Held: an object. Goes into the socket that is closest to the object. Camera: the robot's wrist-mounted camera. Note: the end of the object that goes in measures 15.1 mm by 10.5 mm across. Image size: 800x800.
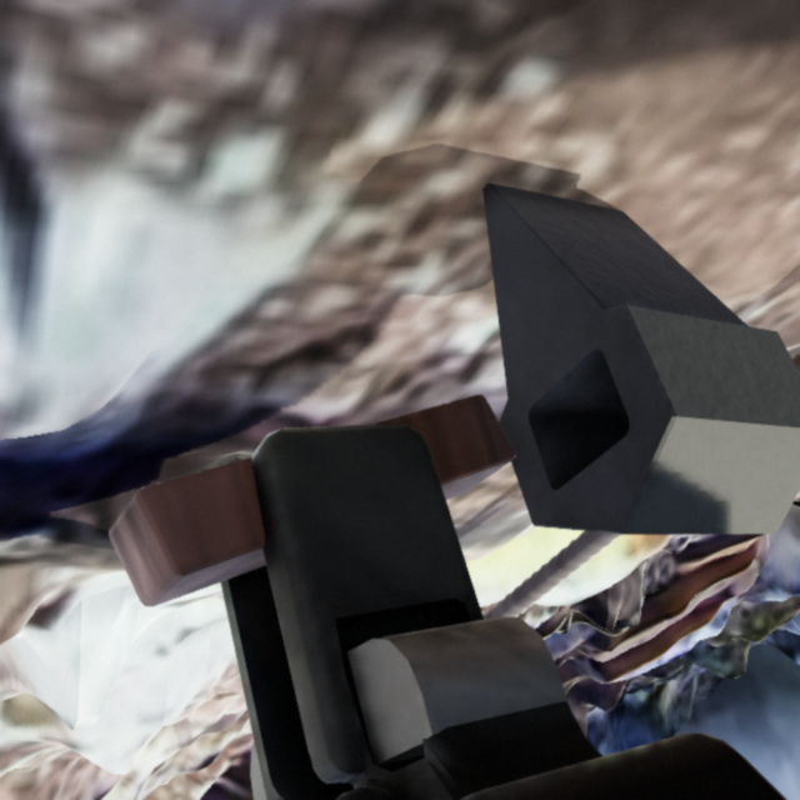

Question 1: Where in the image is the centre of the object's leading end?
[477, 443]
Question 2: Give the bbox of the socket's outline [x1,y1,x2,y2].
[524, 344, 634, 493]
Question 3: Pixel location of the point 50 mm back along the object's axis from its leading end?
[156, 553]
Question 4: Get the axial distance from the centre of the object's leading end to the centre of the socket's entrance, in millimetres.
16.5 mm
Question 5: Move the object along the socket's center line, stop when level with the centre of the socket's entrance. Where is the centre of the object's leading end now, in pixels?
[564, 449]
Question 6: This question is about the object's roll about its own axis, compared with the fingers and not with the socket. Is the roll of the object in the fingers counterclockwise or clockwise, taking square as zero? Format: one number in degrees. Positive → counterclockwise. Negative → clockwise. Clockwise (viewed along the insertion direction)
-5
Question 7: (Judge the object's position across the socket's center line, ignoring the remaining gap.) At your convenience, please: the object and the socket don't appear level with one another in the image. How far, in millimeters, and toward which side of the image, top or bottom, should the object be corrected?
Toward the top, 4.4 mm
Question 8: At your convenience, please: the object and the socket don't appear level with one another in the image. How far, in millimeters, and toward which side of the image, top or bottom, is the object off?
Toward the bottom, 4.4 mm
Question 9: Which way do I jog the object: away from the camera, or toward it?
toward
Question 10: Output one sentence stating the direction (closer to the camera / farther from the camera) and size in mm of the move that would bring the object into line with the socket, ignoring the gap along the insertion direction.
Move it 2.1 mm closer to the camera.
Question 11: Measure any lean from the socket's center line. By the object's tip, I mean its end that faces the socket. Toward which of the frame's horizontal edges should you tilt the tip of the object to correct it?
Toward the bottom edge
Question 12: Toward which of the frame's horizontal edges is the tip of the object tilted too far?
Toward the top edge
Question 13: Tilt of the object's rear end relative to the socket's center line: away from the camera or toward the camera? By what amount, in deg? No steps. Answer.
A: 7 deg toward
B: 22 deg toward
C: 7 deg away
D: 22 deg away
A
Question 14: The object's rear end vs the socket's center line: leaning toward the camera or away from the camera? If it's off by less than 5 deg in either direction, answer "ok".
Toward
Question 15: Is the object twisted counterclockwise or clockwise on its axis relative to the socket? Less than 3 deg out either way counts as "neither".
Clockwise
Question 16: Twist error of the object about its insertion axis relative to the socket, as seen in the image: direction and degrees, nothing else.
clockwise 7°
